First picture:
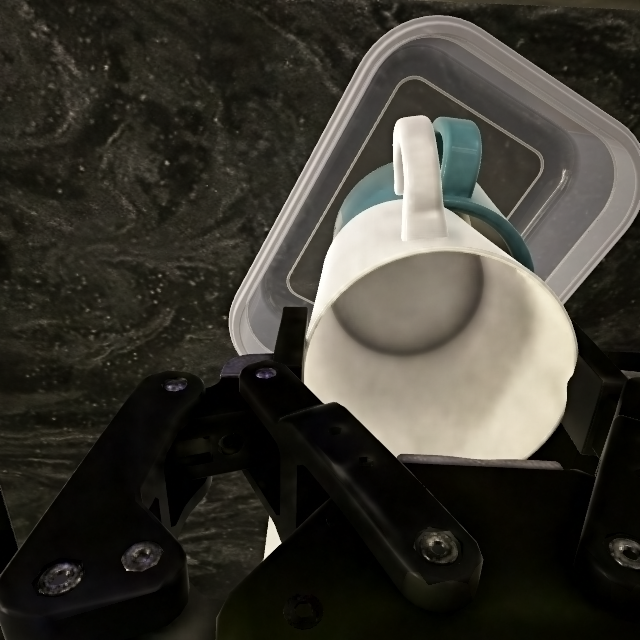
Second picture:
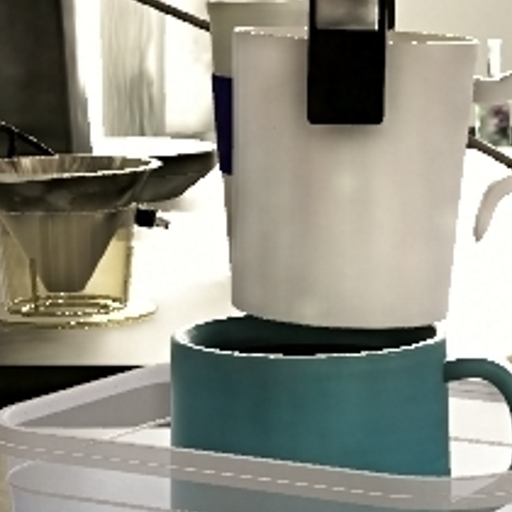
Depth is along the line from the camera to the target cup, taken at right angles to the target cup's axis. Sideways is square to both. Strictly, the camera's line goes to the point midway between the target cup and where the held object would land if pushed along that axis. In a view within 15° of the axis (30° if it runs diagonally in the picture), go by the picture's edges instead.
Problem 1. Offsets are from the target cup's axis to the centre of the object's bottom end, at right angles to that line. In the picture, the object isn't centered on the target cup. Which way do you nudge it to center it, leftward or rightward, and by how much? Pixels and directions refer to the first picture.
Rightward, 10.0 mm
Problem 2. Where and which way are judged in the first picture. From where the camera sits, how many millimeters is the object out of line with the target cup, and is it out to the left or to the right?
10.0 mm, to the left
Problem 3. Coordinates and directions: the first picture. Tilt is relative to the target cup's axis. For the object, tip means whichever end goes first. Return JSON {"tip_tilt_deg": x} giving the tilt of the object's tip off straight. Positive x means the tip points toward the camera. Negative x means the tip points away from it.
{"tip_tilt_deg": -4}
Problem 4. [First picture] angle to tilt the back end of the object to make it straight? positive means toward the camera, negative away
-4°
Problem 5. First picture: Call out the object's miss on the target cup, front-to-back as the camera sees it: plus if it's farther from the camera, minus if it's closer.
-13.6 mm
